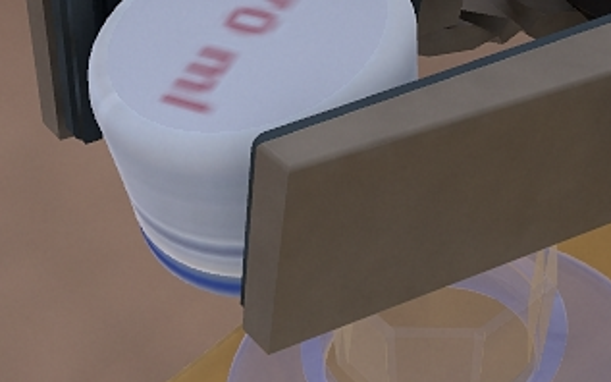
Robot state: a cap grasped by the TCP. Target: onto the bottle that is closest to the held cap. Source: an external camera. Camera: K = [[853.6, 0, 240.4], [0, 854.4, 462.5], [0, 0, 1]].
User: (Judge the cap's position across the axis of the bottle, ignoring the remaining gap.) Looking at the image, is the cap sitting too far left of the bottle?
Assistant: Yes
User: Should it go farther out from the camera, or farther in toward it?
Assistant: Farther in toward the camera, 6.5 mm.
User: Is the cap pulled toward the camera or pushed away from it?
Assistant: pushed
